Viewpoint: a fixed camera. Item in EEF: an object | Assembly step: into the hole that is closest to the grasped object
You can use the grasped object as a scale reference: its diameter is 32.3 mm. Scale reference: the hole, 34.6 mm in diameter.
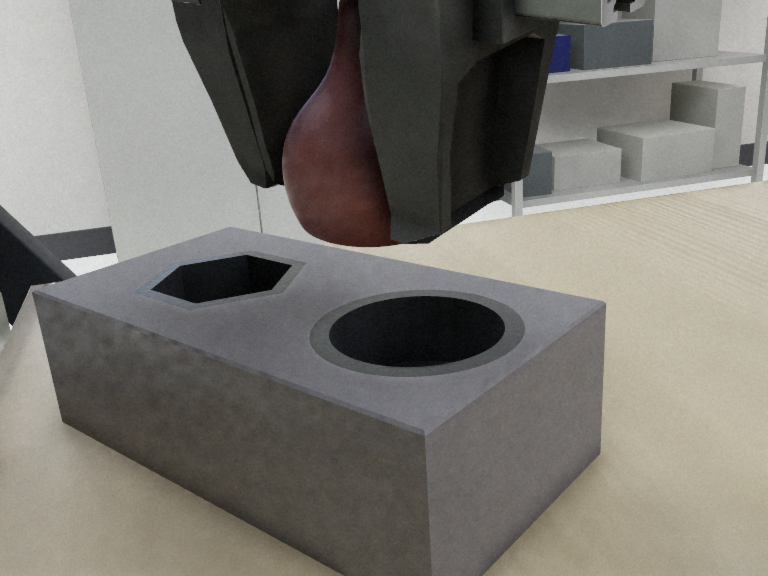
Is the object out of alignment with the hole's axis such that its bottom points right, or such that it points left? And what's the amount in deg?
Left, 1°
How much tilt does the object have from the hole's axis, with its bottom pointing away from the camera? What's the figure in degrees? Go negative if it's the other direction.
+9
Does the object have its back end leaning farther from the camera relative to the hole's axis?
No
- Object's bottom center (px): x=374, y=214
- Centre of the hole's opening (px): x=416, y=327
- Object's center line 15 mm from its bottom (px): x=370, y=136
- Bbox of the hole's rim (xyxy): [328, 296, 504, 367]
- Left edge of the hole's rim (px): x=329, y=333
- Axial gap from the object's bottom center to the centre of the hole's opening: 23.6 mm
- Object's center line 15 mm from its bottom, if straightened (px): x=368, y=133
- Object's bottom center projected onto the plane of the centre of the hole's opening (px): x=382, y=330
